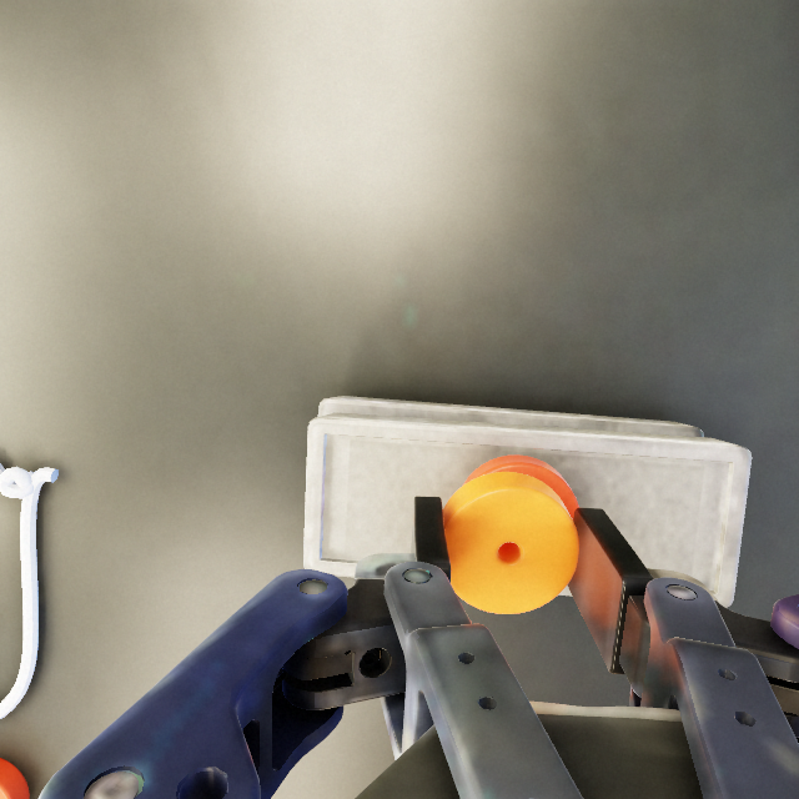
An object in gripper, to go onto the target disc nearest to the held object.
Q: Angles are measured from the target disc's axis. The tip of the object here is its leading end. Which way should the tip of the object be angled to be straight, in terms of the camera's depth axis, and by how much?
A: Away from the camera, 8°

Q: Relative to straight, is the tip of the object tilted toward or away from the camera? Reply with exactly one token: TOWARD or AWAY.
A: TOWARD

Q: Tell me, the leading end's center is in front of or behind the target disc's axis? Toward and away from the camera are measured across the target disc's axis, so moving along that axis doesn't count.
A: In front

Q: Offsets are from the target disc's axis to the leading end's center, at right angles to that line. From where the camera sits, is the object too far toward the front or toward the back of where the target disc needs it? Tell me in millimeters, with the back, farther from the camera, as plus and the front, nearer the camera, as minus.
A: -2.5 mm
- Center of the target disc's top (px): (518, 524)
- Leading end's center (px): (503, 532)
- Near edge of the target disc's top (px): (504, 464)
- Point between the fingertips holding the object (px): (504, 536)
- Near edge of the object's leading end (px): (488, 471)
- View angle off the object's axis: 27°
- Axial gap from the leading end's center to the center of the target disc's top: 11.0 mm
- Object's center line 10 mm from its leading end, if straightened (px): (505, 545)
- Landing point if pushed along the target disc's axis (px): (500, 519)
